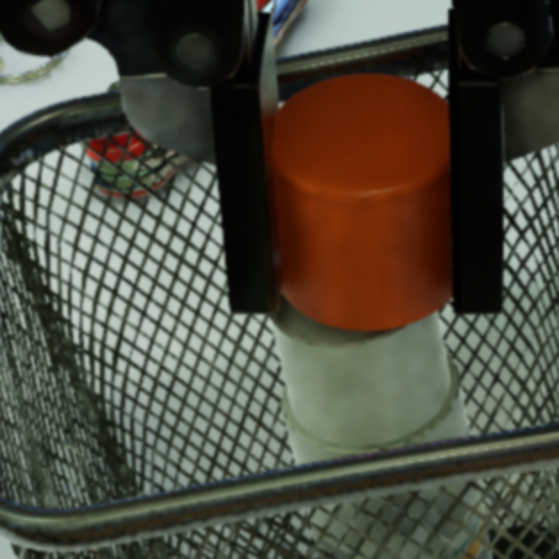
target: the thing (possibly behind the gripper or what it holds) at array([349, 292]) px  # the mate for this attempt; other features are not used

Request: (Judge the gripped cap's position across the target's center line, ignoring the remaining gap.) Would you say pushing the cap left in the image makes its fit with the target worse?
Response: No

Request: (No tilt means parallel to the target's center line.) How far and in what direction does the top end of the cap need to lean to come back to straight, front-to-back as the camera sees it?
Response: 4.1° away from the camera

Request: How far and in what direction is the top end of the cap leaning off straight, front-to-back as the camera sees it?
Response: 4.1° toward the camera

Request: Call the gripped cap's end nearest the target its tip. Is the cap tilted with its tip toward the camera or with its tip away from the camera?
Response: It's tilted 4.1° with its tip away from the camera.

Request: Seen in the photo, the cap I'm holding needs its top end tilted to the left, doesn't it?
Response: Yes

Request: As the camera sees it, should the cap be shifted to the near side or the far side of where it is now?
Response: the near side
